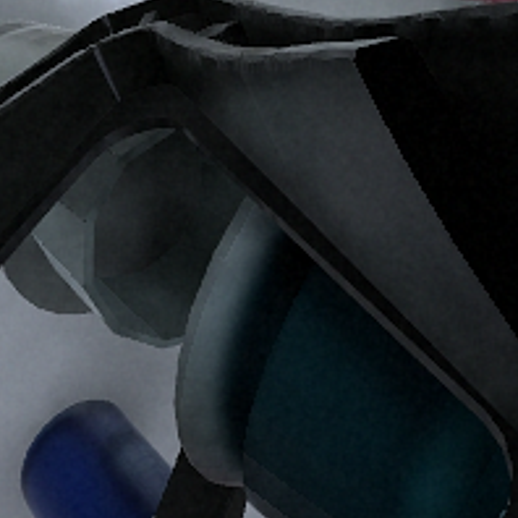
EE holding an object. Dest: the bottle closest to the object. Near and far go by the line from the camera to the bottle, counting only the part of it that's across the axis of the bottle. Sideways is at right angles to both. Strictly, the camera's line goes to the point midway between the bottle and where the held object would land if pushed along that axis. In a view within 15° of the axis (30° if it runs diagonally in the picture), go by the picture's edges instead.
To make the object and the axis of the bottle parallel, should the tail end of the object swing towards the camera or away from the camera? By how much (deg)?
towards, 0.3 deg
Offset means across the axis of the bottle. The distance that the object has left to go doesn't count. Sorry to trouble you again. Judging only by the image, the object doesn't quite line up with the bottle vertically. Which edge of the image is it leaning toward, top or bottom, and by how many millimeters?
Top, 2.8 mm
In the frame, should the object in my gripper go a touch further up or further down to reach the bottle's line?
down
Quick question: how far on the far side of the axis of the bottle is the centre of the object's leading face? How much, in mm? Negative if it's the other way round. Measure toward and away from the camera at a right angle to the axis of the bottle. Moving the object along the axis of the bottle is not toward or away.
-1.6
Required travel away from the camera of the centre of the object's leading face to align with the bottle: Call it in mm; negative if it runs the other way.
1.6
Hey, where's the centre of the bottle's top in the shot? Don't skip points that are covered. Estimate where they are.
[196, 237]
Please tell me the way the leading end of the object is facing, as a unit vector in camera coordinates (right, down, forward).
[-0.62, -0.26, 0.74]
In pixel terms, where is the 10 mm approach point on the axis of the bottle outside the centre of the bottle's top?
[245, 268]
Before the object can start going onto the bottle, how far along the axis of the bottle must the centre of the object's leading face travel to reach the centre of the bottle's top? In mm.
24.6 mm
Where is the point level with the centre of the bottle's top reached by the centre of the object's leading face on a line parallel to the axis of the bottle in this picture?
[199, 213]
